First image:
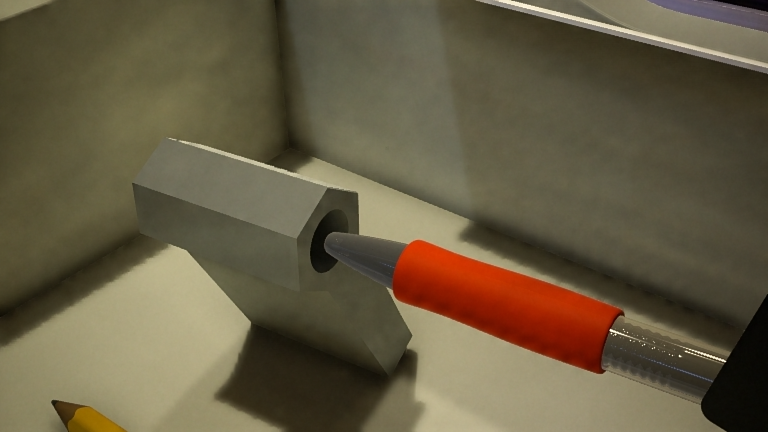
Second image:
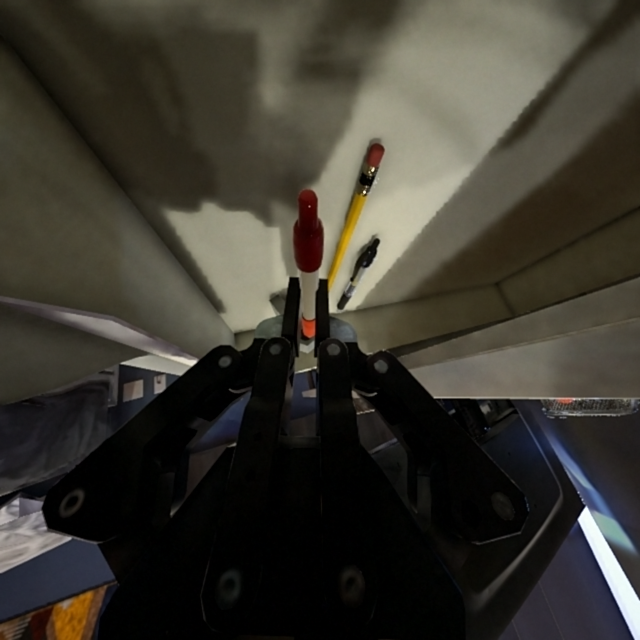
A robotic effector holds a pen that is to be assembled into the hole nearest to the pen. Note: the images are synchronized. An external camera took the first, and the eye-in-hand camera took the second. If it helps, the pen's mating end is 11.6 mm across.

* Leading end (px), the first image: [329, 241]
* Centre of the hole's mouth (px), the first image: [329, 241]
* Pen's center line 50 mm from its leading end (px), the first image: [580, 330]
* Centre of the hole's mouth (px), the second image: [305, 334]
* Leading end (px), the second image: [309, 335]
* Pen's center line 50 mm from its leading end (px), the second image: [309, 317]
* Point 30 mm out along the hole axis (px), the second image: [304, 325]
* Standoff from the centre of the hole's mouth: 2.8 mm
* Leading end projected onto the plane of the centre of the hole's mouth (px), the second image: [309, 336]
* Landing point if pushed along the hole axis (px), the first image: [317, 237]
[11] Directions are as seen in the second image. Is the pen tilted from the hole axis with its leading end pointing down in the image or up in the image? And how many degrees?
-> Down, 0.9°
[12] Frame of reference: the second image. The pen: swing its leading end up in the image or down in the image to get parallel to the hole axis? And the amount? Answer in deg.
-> Up, 0.9°
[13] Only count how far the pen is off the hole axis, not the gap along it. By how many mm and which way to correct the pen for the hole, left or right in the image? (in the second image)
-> 4.3 mm left
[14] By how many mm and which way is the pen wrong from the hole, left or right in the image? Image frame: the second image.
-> 4.3 mm right
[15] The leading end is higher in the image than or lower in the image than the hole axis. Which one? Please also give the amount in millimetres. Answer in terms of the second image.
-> Lower, 2.0 mm
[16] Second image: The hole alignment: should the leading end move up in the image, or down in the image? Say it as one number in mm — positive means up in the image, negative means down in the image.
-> +2.0
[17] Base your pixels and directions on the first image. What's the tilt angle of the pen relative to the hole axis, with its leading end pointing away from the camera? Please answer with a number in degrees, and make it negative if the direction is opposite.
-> -0.5
